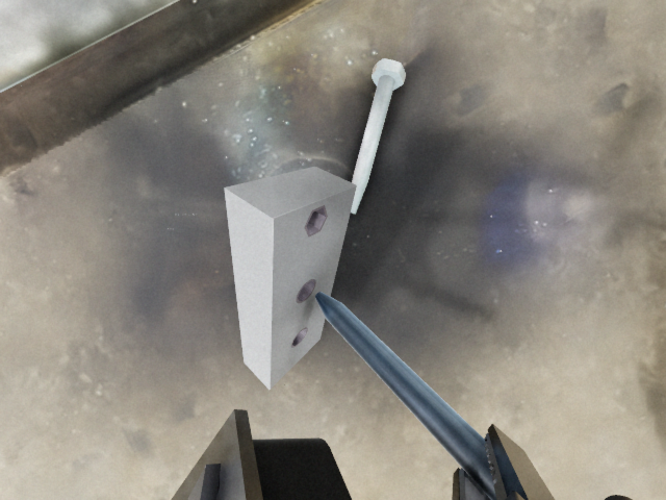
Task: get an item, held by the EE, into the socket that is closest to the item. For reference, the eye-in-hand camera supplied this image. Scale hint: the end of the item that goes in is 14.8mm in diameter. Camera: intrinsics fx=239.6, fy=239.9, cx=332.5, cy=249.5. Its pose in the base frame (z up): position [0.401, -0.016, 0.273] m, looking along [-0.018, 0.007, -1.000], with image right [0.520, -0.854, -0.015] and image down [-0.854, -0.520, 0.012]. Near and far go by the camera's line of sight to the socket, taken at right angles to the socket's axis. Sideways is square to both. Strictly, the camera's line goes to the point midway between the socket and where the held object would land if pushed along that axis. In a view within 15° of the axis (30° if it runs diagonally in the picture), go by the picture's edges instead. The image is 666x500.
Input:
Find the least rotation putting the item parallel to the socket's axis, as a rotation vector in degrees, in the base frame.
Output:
[16, 2, 3]
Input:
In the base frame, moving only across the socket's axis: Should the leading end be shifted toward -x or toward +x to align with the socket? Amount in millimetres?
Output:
1.1 mm -x
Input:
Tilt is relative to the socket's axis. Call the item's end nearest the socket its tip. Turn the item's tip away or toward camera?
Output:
toward
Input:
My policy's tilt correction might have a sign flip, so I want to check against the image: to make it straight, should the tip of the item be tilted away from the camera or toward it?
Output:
The tip should be tilted toward the camera.
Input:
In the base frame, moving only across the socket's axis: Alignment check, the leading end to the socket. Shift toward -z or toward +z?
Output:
+z
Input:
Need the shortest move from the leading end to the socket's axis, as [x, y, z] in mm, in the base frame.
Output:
[-1.1, 3.5, 7.8]
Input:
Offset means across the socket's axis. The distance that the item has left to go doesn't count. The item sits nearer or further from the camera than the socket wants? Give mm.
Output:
Further, 8.0 mm.
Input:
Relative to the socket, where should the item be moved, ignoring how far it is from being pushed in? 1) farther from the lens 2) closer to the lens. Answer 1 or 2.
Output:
2
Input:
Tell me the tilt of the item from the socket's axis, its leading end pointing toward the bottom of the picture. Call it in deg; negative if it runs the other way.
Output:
-7.2
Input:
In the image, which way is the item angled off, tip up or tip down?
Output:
Tip up
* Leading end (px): [318, 294]
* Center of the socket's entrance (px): [306, 291]
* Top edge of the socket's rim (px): [313, 281]
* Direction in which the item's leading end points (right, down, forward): [-0.61, -0.46, 0.64]
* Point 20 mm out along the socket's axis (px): [328, 308]
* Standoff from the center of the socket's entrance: 5.3 mm
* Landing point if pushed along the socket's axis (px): [312, 290]
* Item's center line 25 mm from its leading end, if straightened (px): [345, 315]
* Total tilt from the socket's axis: 16.3°
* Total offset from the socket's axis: 8.6 mm
